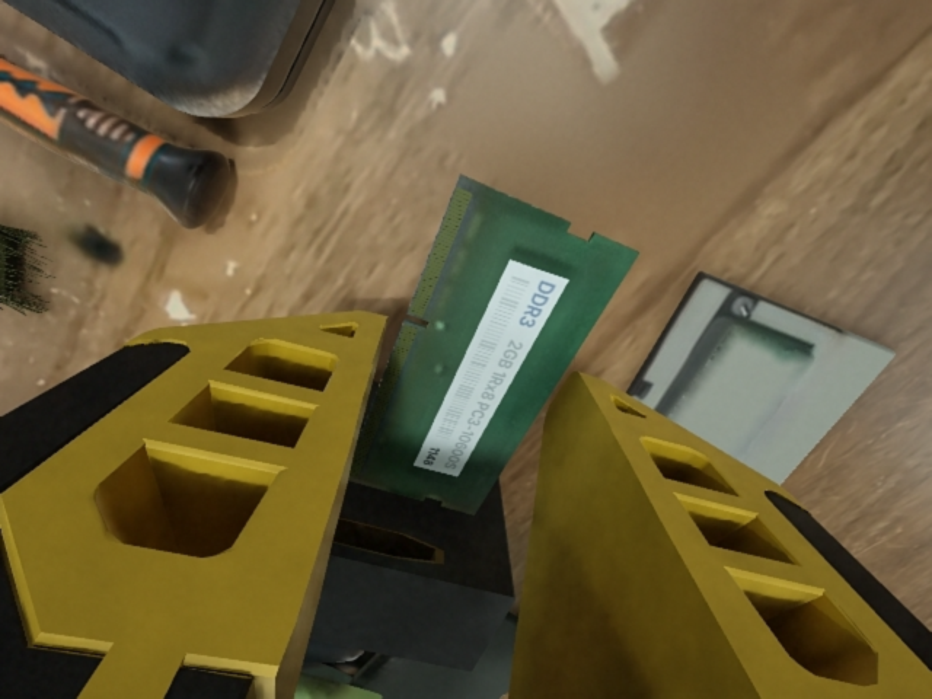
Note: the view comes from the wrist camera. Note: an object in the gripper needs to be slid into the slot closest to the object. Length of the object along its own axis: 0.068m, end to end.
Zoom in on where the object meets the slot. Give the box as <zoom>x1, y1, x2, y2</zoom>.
<zoom>150, 80, 650, 580</zoom>
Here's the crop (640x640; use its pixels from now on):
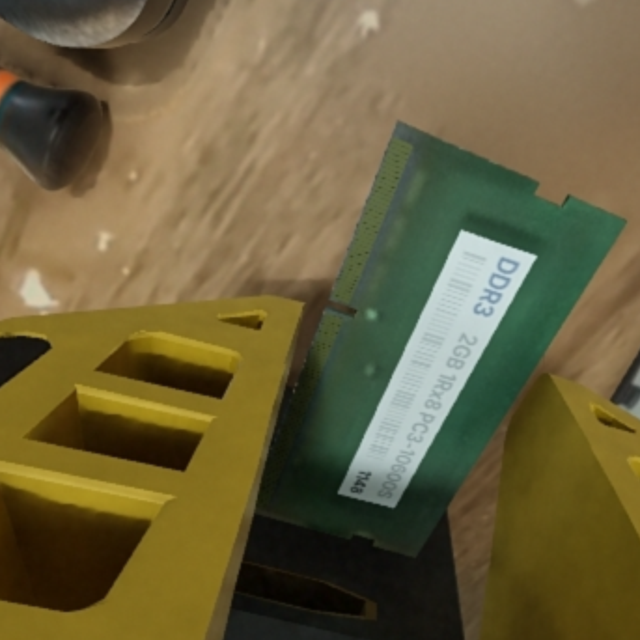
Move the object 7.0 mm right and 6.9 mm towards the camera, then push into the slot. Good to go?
Not yet. That move goes the wrong way. Tilt the object's back end 3° left and 7° away from the camera, pivoting on its leading end. Move the object 7.0 mm left and 6.9 mm towards the camera. Then push it straight in.
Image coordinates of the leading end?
x=333, y=533
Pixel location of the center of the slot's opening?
x=269, y=583
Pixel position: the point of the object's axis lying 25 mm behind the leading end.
x=385, y=431
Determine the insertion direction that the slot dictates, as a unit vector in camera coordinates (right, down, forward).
[-0.35, 0.85, 0.40]
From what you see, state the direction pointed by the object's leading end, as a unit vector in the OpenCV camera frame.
[-0.37, 0.78, 0.51]
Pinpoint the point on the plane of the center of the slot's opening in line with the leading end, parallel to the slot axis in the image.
x=318, y=569
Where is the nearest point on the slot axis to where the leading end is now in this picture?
x=284, y=545
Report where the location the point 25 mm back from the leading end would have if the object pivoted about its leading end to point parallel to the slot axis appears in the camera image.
x=382, y=418
